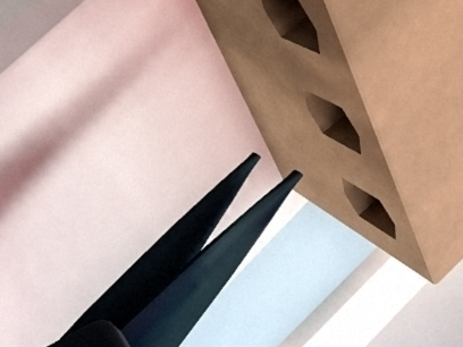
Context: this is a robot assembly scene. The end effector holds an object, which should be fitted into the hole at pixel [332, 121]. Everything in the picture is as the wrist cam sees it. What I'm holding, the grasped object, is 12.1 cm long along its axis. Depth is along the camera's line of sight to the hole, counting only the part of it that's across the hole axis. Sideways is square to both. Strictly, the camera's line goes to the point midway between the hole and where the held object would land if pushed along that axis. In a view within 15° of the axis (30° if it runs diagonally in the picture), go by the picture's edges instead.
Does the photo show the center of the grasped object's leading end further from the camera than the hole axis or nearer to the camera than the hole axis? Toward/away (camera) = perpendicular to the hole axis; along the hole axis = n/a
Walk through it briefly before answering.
Leading end at (277, 162), hole at (332, 121)
Gap along the axis ≈ 14.8 mm
Pushed straight in, it lands at (344, 104)
Its miss has a component of 20.3 px nearer to the camera
Scale that way ≈ 2.25 px/mm
Offset = 20.3 / 2.25 = 9.0 mm
Answer: nearer
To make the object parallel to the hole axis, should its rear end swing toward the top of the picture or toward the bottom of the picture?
up
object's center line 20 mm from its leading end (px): (192, 260)
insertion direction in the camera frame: [0.76, -0.58, 0.30]
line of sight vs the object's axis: 74°
